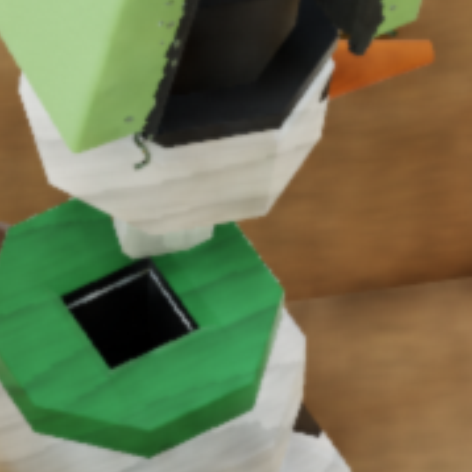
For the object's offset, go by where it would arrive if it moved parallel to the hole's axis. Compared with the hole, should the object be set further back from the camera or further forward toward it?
Further forward

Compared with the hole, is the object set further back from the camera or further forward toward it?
Further back

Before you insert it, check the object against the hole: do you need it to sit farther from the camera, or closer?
Closer

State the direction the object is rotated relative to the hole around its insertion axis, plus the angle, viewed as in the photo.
clockwise, 14°

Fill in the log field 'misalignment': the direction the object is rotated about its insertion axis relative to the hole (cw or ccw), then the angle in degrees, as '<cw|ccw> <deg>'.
cw 14

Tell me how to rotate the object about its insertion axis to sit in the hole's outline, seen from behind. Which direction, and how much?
Counterclockwise, 14 degrees

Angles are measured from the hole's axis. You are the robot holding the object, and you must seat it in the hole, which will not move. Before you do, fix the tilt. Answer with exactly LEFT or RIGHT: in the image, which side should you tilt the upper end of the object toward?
LEFT

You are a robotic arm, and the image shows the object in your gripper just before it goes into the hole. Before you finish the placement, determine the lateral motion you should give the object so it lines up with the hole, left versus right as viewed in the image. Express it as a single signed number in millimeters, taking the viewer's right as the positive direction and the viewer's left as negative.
-2 mm

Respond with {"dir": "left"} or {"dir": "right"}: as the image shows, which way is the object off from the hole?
{"dir": "right"}

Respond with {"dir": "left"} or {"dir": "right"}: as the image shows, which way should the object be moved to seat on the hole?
{"dir": "left"}
